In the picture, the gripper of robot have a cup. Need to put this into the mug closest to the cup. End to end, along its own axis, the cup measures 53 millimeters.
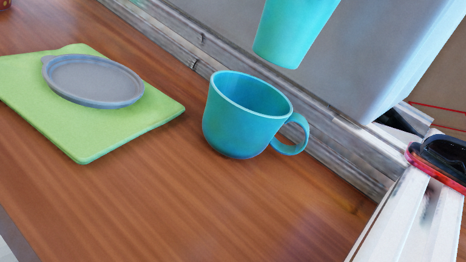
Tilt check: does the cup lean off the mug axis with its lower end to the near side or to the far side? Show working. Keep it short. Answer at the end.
If it were straight, the cup would be seen about 74° from end-on
It's seen about 78° from end-on
Its top leans 78 - 74 = 4° to the far side, so its lower end points to the near side
=> Near side
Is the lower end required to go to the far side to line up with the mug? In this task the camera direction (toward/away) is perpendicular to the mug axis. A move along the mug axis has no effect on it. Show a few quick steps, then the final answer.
Lower end at (274,58), mug at (252,91)
Gap along the axis ≈ 27.8 mm
Pushed straight in, it lands at (256,97)
Its miss has a component of 3.7 px to the near side
Scale that way ≈ 0.59 px/mm
Offset = 3.7 / 0.59 = 6.3 mm
=> Yes
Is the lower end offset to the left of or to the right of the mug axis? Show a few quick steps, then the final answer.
Lower end at (274,58), mug at (252,91)
Gap along the axis ≈ 27.8 mm
Pushed straight in, it lands at (256,97)
Its miss has a component of 5.5 px right
Scale that way ≈ 1.54 px/mm
Offset = 5.5 / 1.54 = 3.6 mm
=> Right
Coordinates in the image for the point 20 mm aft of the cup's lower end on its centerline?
(288,26)
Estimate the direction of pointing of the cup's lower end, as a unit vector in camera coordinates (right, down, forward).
[-0.36, 0.82, 0.44]
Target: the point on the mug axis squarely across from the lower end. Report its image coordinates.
(269,53)
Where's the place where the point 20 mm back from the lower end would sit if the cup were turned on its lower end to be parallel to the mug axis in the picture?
(288,27)
